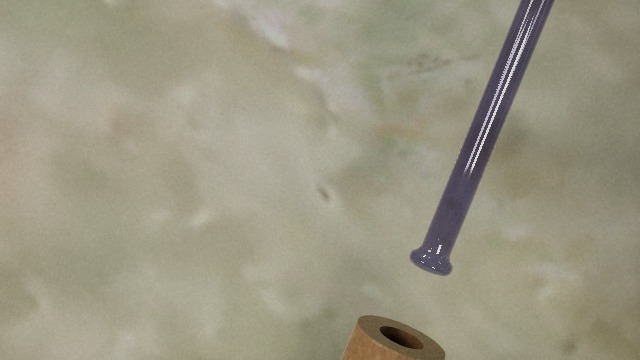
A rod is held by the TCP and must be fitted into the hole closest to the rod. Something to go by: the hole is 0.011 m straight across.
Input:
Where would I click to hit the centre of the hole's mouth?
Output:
(401, 337)

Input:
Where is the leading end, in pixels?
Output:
(428, 269)

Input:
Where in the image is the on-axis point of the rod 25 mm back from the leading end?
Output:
(469, 166)

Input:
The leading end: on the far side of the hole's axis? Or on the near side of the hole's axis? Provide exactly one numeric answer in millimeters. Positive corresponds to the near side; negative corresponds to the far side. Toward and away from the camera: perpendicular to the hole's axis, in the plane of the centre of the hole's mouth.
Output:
+4.5

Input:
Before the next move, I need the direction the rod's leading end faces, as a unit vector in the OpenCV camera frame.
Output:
[-0.35, 0.92, 0.17]

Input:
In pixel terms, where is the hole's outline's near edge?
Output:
(398, 344)

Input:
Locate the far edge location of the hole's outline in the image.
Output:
(404, 331)

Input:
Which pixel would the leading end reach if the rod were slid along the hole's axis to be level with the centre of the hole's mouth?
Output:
(397, 342)

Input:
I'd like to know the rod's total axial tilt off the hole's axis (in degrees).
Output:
1
